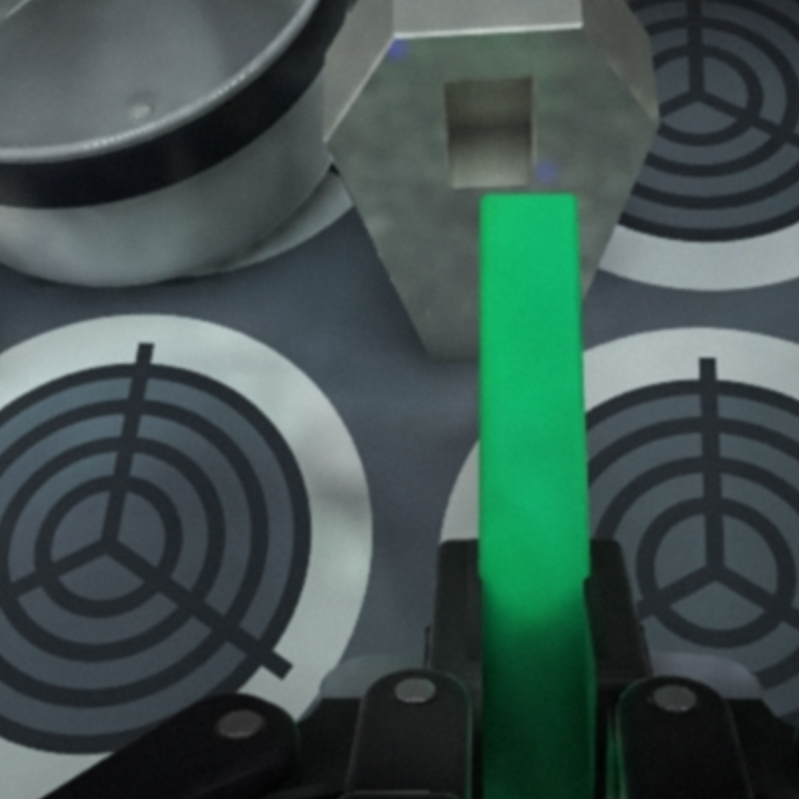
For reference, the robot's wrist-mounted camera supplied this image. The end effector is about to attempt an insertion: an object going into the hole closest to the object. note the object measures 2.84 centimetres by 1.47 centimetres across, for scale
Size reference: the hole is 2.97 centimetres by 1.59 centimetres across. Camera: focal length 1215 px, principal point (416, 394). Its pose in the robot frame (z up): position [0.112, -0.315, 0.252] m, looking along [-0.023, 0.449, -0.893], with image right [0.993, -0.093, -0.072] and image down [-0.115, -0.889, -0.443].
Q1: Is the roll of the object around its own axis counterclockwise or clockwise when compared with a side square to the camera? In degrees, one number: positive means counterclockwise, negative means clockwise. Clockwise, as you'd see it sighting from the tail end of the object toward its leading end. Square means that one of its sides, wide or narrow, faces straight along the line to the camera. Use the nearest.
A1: -3
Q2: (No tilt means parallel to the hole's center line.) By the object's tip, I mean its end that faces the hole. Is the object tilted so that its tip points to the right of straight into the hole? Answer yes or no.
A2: yes
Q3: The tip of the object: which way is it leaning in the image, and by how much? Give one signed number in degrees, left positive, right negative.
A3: -2°
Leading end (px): (525, 238)
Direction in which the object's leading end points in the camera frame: [0.02, -0.92, 0.39]
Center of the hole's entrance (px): (490, 135)
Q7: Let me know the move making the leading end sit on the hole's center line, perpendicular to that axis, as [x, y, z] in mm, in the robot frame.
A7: [-4.8, 0.4, -3.6]
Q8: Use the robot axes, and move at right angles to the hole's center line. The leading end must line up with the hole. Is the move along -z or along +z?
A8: -z
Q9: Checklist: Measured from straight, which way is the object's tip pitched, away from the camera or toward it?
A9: The tip is pitched 3° toward the camera.
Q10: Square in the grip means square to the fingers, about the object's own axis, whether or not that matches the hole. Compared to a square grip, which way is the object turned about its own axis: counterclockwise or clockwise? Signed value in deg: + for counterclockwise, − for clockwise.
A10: -2
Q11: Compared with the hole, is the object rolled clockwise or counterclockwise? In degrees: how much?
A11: Clockwise, 1 degree
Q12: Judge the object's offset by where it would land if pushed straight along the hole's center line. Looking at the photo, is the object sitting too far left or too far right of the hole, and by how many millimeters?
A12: Too far right, 4.9 mm
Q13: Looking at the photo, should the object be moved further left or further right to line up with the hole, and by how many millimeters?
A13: Further left, 4.9 mm
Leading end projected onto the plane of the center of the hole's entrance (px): (518, 120)
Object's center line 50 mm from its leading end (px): (529, 539)
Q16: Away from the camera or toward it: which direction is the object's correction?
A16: Away from the camera.
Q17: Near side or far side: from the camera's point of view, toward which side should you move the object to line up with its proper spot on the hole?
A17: Far side
